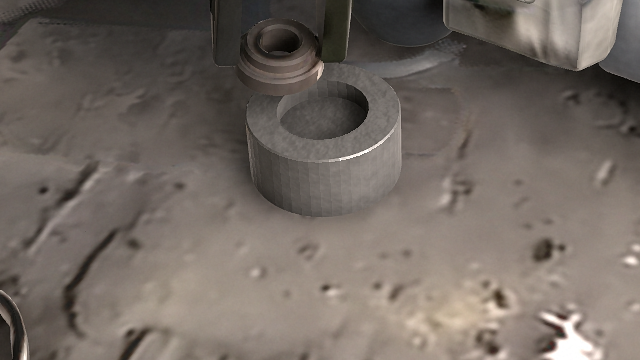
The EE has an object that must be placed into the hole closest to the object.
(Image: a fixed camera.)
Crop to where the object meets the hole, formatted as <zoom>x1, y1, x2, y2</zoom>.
<zoom>130, 0, 400, 270</zoom>
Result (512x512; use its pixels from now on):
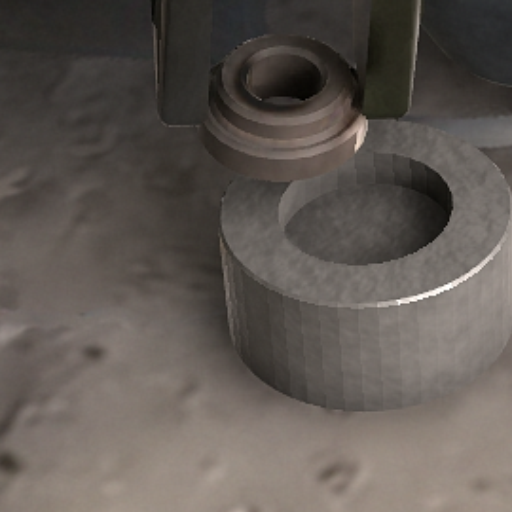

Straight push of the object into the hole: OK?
No. Swing the object's top 5° left and 6° away from the camera, pivoting on its bottom. Shift the object 11.4 mm right and 9.1 mm towards the camera. Then slide it straight in.

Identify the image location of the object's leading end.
[282, 125]

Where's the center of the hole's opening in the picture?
[365, 207]

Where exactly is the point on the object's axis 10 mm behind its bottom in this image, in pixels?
[284, 74]

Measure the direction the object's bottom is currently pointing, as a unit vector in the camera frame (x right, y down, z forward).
[-0.05, 0.68, 0.73]

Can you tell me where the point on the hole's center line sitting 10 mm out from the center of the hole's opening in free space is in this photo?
[362, 153]

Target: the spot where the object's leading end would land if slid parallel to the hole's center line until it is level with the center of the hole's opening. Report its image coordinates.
[286, 174]

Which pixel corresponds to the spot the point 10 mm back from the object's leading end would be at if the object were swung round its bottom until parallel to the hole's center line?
[277, 70]
